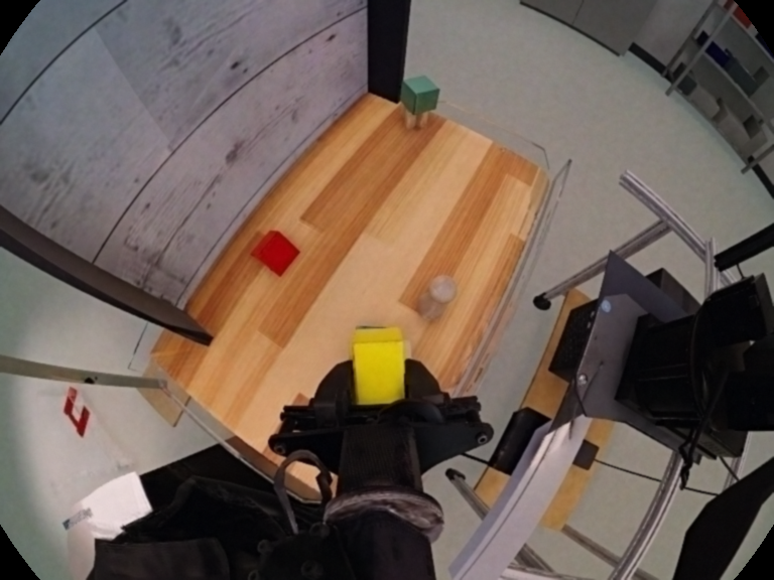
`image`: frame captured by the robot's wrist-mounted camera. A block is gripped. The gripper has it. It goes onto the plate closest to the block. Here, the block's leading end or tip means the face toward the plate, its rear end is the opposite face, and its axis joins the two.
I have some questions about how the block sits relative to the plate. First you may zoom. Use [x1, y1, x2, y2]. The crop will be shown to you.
[300, 320, 450, 470]
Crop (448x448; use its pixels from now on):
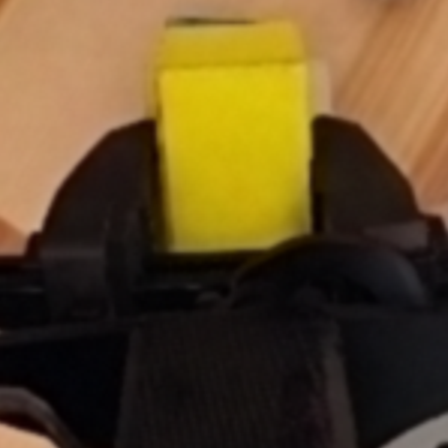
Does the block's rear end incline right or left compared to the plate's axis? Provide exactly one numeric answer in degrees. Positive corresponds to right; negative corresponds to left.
-1
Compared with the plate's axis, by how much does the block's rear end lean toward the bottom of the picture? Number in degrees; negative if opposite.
24
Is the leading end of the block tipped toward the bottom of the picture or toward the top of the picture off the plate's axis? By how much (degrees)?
24° up
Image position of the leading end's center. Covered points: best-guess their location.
(238, 158)
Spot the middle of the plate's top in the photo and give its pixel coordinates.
(241, 158)
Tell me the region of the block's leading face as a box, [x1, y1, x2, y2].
[162, 19, 309, 282]
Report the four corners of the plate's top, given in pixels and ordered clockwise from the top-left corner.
(142, 63), (330, 55), (341, 250), (149, 260)
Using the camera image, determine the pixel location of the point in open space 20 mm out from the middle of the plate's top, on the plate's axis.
(242, 156)
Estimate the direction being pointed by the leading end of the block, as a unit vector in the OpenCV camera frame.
[-0.02, -0.13, 0.99]
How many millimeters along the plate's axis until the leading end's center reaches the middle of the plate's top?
Unclear from nearly end-on: probably 0 to 21 mm. A look from the side would help.
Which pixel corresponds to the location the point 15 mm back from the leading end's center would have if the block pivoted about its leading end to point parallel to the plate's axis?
(239, 157)
